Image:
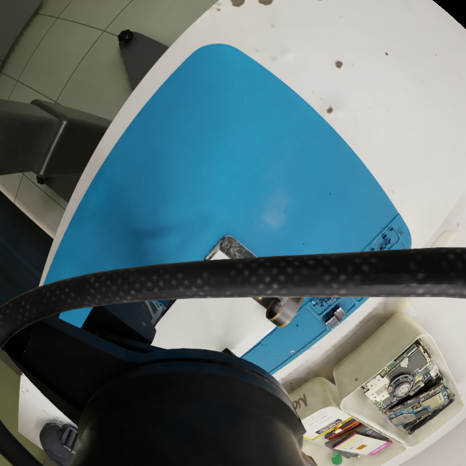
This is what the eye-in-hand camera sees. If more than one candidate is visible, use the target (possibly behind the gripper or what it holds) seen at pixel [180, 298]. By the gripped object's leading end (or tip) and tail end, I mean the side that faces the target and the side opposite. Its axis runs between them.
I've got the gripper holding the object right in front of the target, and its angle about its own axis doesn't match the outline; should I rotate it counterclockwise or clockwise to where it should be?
Rotate it 3° clockwise.

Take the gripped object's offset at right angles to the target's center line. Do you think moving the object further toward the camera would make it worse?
No

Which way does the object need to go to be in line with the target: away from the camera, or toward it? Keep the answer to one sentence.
It needs to go toward the camera.

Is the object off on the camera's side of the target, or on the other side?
the other side

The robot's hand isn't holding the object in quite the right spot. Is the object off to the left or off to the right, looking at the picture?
It's off to the right.
